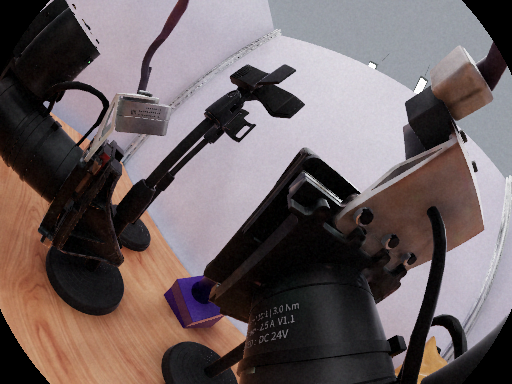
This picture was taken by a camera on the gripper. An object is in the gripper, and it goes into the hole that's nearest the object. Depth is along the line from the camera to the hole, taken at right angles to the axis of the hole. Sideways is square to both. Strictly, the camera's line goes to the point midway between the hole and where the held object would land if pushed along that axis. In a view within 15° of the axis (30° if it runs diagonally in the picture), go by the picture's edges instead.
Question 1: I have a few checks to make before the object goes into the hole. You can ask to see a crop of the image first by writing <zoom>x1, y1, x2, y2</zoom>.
<zoom>140, 260, 240, 360</zoom>
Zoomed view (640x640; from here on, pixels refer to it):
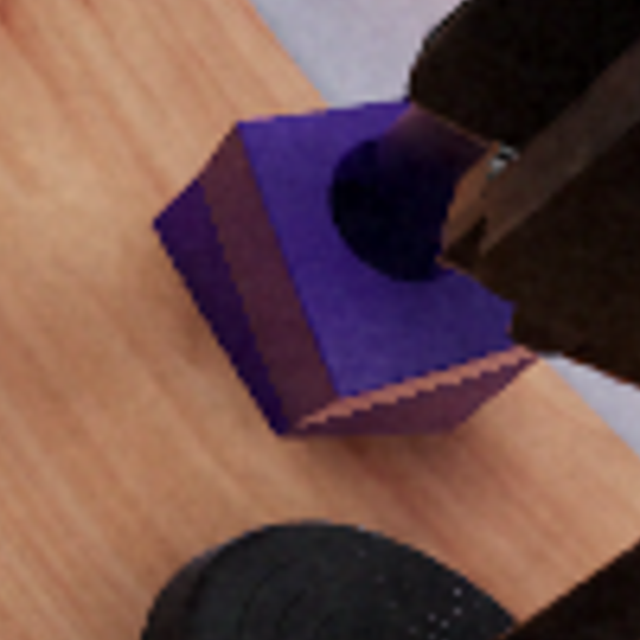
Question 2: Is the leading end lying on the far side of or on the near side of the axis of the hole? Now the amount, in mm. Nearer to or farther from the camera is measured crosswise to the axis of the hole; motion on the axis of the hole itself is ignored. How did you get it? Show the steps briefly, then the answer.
Leading end at (442, 176), hole at (404, 208)
Gap along the axis ≈ 8.7 mm
Pushed straight in, it lands at (428, 189)
Its miss has a component of 30.3 px to the far side
Scale that way ≈ 3.36 px/mm
Offset = 30.3 / 3.36 = 9.0 mm
=> 9.0 mm to the far side
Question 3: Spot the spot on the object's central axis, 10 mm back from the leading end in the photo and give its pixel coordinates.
(457, 165)
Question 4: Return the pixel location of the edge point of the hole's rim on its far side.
(452, 166)
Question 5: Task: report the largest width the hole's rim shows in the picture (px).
162
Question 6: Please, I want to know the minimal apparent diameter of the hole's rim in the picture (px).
131
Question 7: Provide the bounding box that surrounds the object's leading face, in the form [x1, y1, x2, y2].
[373, 109, 509, 245]
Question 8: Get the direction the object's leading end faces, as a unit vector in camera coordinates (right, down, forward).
[-0.54, 0.64, 0.56]
